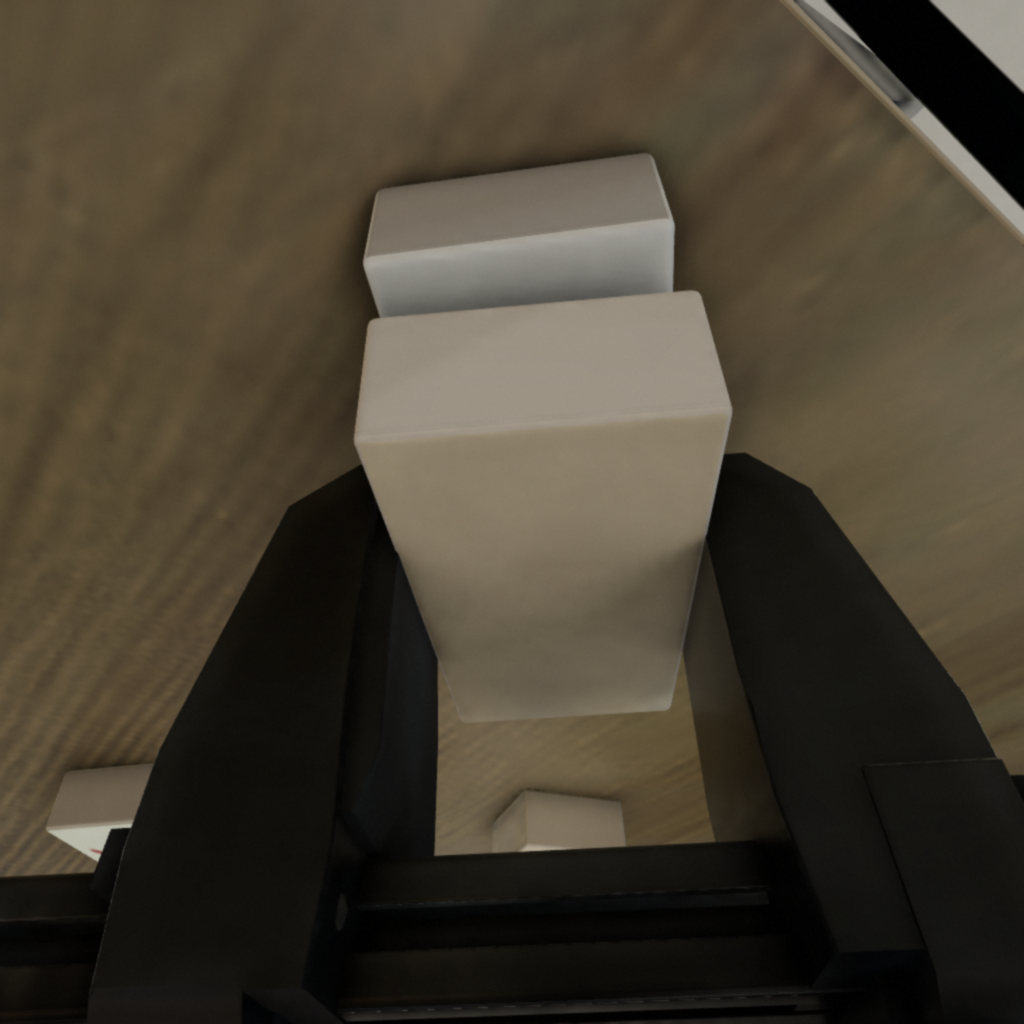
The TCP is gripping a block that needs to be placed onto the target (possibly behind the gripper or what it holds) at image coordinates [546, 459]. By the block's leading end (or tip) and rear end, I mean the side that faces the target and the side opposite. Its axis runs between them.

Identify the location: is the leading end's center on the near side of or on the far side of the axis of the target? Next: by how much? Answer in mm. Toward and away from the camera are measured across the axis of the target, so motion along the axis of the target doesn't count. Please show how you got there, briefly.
Leading end at [548, 504], target at [546, 459]
Gap along the axis ≈ 7.0 mm
Pushed straight on, it lands at [545, 462]
Its miss has a component of 2.8 px to the far side
Scale that way ≈ 5.66 px/mm
Offset = 2.8 / 5.66 = 0.5 mm
So: 0.5 mm to the far side

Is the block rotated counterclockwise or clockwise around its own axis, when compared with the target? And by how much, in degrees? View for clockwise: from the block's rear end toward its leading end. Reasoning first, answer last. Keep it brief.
Across its leading end, its midline runs from [425, 513] to [672, 495]
Matched to the target, that would run from [426, 517] to [673, 491]
So it's rolled about 3° clockwise
So: 3 degrees clockwise

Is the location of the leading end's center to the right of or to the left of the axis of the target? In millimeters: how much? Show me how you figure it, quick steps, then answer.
Leading end at [548, 504], target at [546, 459]
Gap along the axis ≈ 7.0 mm
Pushed straight on, it lands at [545, 462]
Its miss has a component of 2.1 px left
Scale that way ≈ 8.04 px/mm
Offset = 2.1 / 8.04 = 0.3 mm
So: 0.3 mm left

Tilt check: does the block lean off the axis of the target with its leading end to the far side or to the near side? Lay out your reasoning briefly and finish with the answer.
Leading end at [548, 504]
10 mm back along its center line: [553, 576]
If it were straight, that would be at [553, 572]
The difference has a component of 4.3 px to the far side
At about 5.36 px/mm, that's 4.3 / 5.36 = 0.8 mm
Its rear end leans asin(0.8 / 10) = 5° that way, so its leading end points to the near side
So: Near side
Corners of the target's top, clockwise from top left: [357, 259], [678, 214], [667, 586], [468, 606]
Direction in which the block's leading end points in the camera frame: [-0.03, -0.80, 0.59]
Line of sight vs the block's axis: 53 degrees
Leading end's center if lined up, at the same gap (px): [550, 501]
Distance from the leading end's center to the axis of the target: 0.6 mm
